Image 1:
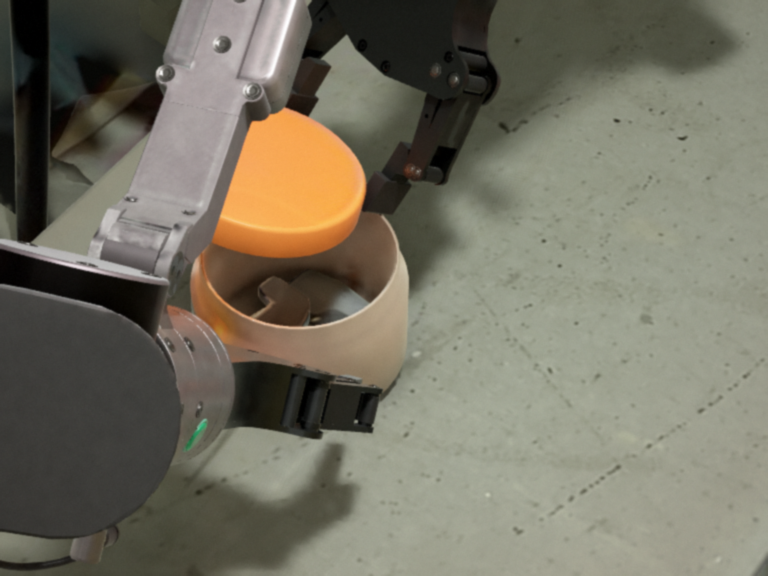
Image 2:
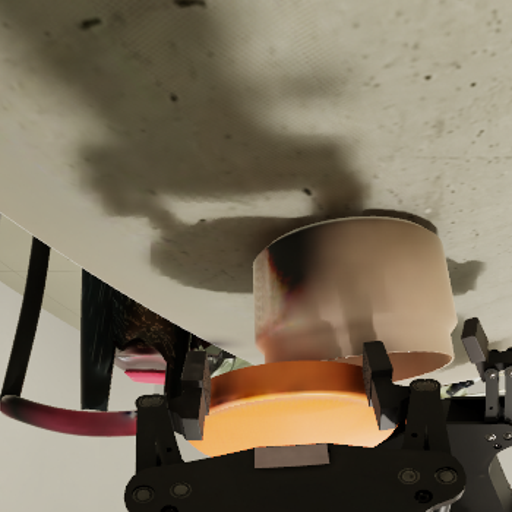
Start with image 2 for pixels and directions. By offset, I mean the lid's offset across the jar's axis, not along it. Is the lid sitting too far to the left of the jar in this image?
Yes
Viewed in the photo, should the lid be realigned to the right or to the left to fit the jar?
Right
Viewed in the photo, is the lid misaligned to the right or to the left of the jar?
Left
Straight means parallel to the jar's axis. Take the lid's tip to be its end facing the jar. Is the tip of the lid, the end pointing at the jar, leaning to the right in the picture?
No
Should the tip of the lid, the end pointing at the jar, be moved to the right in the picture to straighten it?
Yes
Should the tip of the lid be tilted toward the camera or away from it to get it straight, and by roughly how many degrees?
Toward the camera, 16°
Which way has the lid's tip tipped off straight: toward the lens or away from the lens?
Away from the lens, by 16°.
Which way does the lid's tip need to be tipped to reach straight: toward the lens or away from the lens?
Toward the lens, by 16°.
